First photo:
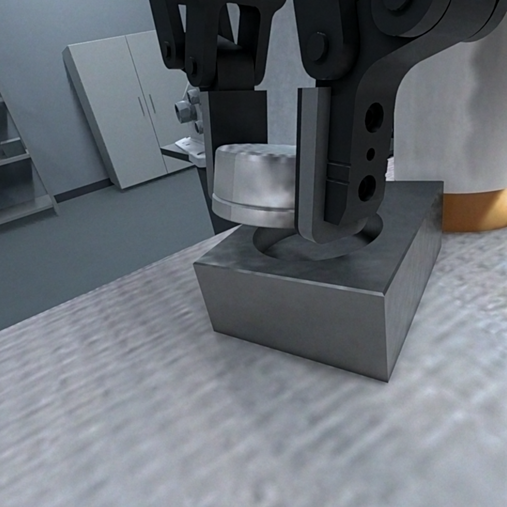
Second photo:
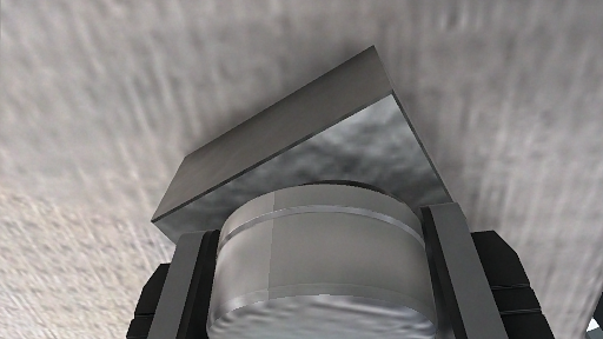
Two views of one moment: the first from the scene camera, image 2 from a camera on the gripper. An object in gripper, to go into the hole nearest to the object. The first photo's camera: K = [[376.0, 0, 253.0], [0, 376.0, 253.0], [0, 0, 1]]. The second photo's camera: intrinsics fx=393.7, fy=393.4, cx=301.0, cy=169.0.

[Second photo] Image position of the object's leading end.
(321, 246)
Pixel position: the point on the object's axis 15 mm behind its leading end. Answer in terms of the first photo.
(279, 162)
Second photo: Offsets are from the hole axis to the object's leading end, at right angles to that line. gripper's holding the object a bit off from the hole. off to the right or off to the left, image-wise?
to the left
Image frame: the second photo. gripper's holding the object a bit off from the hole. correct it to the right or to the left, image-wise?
to the right
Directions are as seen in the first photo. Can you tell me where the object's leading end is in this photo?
(276, 210)
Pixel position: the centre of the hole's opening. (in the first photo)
(315, 228)
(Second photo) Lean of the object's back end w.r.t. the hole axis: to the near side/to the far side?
Far side
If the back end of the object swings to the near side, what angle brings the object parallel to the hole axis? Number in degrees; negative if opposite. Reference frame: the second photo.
16
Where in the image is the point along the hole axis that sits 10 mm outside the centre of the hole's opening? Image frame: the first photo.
(311, 202)
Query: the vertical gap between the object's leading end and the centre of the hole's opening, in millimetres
13.1 mm
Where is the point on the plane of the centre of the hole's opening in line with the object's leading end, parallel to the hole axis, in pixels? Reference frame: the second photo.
(320, 206)
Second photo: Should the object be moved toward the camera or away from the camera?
away from the camera
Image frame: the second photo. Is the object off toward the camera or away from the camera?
toward the camera
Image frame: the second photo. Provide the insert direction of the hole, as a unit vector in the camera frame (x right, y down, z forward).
[0.03, -0.55, 0.84]
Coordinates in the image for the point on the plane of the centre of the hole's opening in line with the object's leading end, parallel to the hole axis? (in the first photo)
(282, 246)
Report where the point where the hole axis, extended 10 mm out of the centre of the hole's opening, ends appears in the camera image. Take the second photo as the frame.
(334, 285)
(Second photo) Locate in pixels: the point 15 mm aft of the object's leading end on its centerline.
(323, 320)
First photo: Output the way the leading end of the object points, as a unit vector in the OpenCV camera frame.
[-0.04, 0.94, 0.34]
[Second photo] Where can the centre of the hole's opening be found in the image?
(333, 253)
